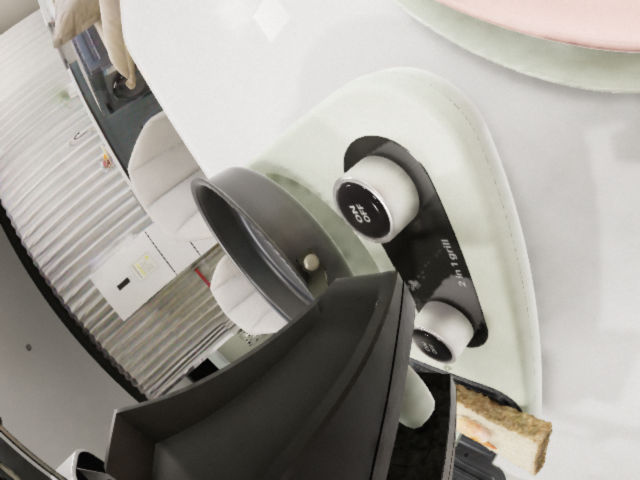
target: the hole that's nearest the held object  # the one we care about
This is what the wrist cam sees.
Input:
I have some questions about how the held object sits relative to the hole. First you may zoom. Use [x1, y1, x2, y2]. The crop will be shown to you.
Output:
[140, 60, 500, 420]
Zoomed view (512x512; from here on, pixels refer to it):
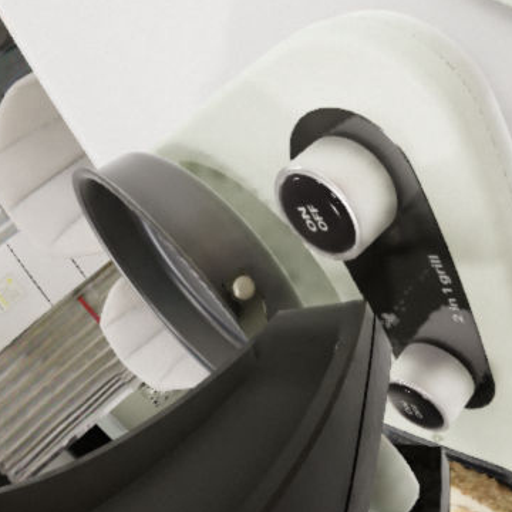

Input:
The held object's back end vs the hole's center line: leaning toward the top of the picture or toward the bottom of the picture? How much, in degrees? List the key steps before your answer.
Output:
Leading end at (216, 266)
50 mm back along its center line: (144, 329)
If it were straight, that would be at (143, 328)
The difference has a component of 0.9 px toward the bottom of the picture
At about 2.01 px/mm, that's 0.9 / 2.01 = 0.4 mm
Its back end leans asin(0.4 / 50) = 0° that way
=> 0°

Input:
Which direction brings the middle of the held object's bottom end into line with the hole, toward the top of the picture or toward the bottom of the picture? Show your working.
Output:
Leading end at (216, 266), hole at (245, 278)
Gap along the axis ≈ 14.6 mm
Pushed straight in, it lands at (235, 250)
Its miss has a component of 27.9 px toward the top of the picture
Scale that way ≈ 1.79 px/mm
Offset = 27.9 / 1.79 = 15.6 mm
=> Down

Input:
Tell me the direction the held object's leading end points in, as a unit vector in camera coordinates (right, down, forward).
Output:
[0.69, -0.61, 0.38]

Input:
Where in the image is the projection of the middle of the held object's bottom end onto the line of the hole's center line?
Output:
(227, 294)

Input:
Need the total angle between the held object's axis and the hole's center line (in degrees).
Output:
1

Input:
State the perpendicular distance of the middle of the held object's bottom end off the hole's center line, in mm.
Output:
23.2
